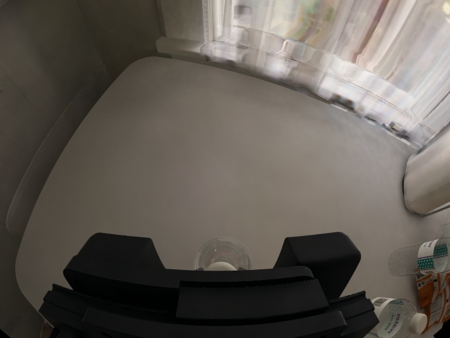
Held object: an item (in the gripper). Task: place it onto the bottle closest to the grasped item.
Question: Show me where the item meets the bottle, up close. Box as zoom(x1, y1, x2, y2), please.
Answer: zoom(190, 230, 290, 330)
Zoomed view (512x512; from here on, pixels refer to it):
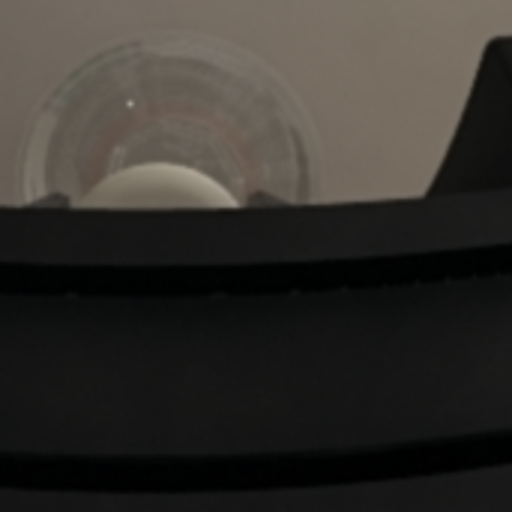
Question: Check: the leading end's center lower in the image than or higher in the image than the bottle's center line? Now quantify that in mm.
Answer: lower, 9.7 mm
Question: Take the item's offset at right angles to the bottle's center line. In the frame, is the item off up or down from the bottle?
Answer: down
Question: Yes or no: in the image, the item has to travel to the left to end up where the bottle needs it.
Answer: No
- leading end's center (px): (158, 252)
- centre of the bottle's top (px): (172, 190)
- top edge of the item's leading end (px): (158, 163)
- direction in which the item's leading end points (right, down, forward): [-0.02, 0.44, 0.90]
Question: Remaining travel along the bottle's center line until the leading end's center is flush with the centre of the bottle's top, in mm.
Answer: Hard to tell from nearly end-on: probably 0 to 19 mm. A side view would help.
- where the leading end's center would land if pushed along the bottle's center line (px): (158, 247)
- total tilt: 1°
